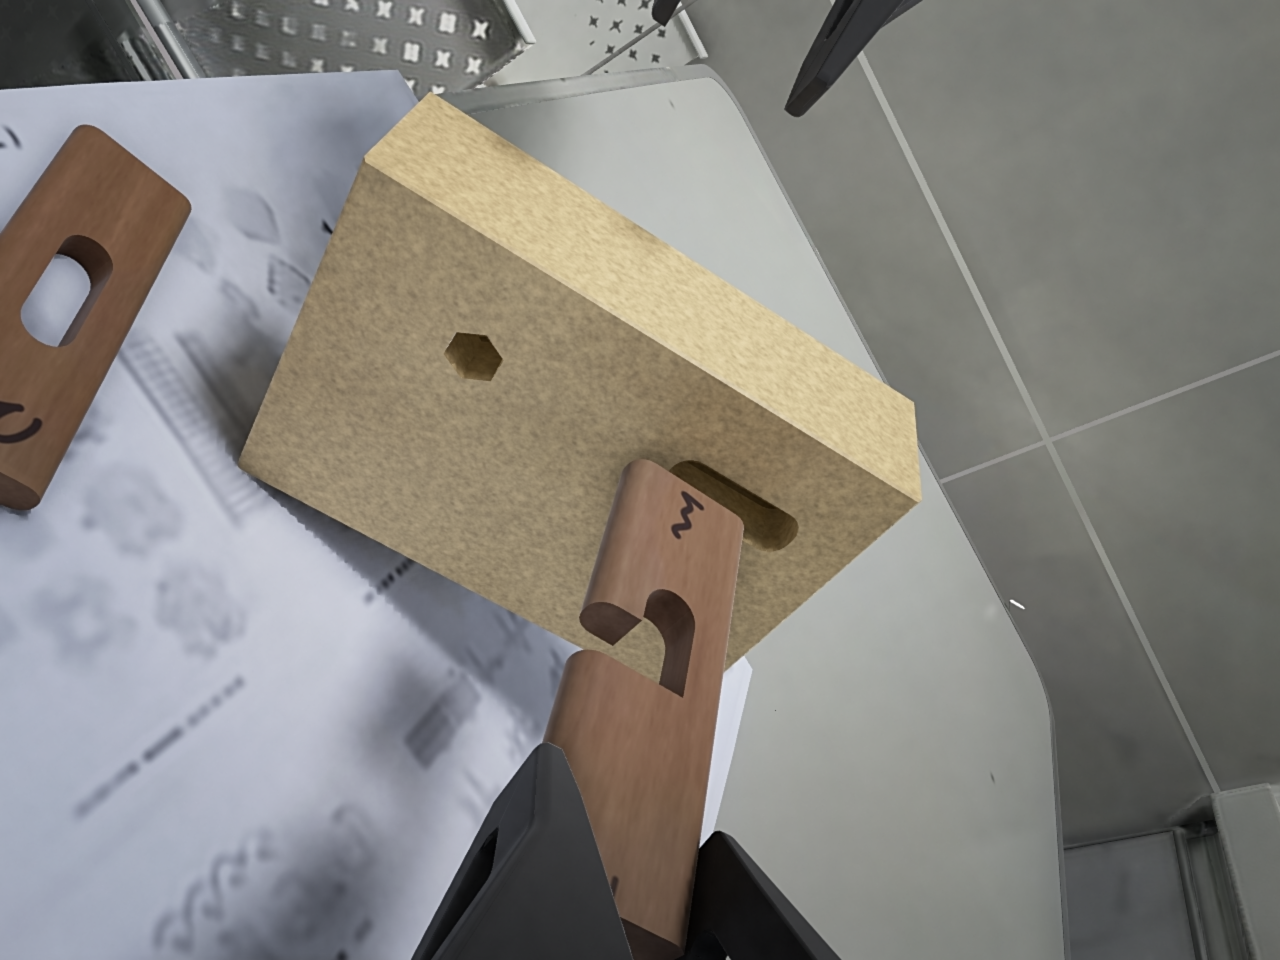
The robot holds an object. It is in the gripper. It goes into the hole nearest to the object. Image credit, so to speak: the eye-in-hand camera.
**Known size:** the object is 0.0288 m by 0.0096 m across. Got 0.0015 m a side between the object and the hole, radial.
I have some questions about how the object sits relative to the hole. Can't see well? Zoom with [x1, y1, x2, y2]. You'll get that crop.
[340, 260, 1040, 960]
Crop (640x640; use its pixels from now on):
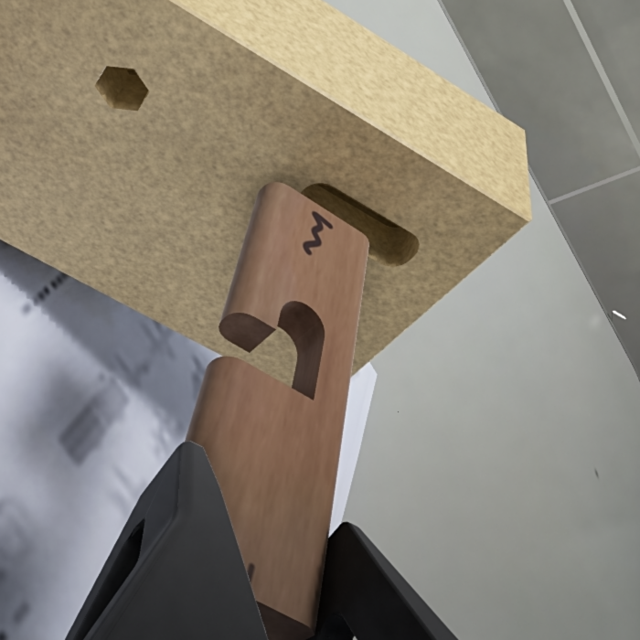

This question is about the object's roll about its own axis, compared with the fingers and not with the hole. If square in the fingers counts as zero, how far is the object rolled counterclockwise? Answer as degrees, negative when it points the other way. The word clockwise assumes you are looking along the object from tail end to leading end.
-2

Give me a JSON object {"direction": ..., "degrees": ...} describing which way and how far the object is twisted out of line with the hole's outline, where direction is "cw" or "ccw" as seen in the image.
{"direction": "cw", "degrees": 3}

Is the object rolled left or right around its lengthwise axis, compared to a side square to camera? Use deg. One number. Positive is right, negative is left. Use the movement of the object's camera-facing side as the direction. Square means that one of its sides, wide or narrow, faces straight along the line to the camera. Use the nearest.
+27

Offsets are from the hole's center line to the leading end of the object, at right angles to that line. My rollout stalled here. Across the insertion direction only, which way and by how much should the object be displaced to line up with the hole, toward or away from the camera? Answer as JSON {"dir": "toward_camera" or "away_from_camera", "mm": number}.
{"dir": "away_from_camera", "mm": 5}

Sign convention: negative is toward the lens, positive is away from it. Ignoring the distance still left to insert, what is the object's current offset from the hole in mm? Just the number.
-5

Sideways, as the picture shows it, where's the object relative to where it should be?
Too far left

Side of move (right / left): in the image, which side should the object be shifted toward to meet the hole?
Right

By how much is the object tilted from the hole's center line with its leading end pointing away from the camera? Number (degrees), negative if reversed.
-1

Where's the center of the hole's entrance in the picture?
(357, 226)

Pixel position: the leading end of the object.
(313, 221)

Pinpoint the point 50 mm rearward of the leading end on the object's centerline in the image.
(275, 399)

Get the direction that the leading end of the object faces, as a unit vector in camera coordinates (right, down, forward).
[0.17, -0.64, 0.75]

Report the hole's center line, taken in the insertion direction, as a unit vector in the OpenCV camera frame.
[0.17, -0.63, 0.76]

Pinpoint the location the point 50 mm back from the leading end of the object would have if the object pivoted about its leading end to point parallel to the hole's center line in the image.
(277, 396)

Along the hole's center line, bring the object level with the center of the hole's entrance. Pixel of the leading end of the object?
(317, 202)
